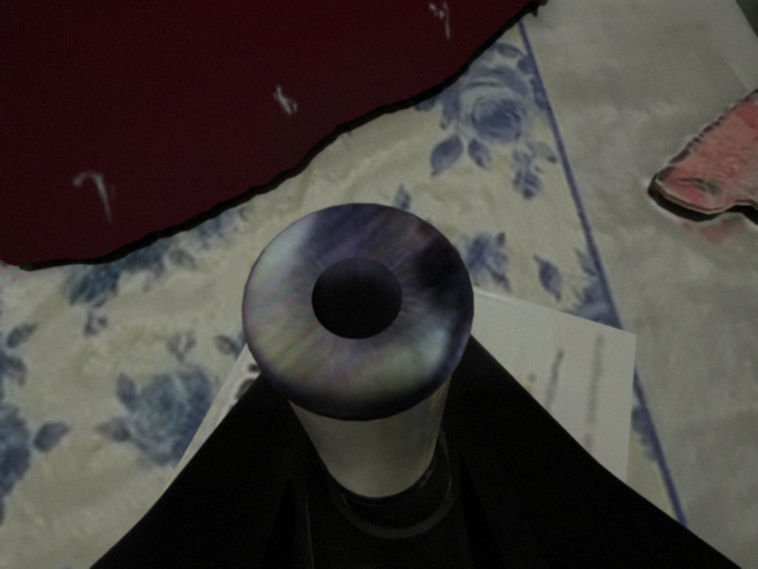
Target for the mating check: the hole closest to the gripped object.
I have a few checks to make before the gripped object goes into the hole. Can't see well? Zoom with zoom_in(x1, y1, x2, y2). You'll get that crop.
zoom_in(250, 220, 580, 550)
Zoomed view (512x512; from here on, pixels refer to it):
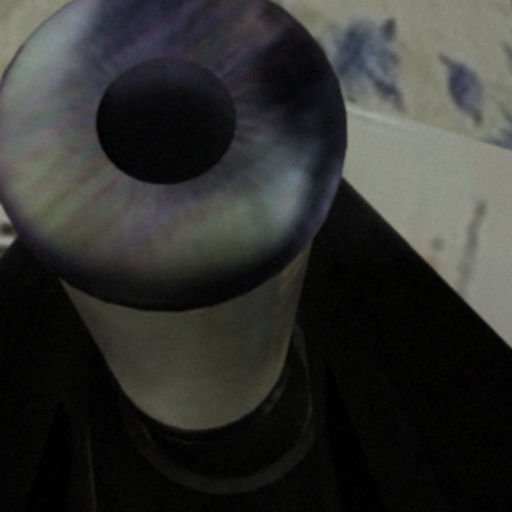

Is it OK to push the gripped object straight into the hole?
No. Tilt the gripped object's top 2° down in the image, pivoting on its lower end. Move the gripped object 2.6 mm right and 2.3 mm down in the image. Then slide it straight in.

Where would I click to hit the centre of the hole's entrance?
(223, 378)

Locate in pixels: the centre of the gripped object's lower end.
(199, 347)

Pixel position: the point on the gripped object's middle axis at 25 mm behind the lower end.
(190, 285)

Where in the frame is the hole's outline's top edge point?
(222, 285)

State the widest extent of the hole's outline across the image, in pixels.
193

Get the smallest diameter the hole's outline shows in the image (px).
185

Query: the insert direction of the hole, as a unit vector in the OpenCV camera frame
[0.03, 0.41, 0.91]

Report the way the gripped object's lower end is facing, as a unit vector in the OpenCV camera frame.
[0.03, 0.45, 0.89]

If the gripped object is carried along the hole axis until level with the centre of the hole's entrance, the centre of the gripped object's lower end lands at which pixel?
(201, 358)
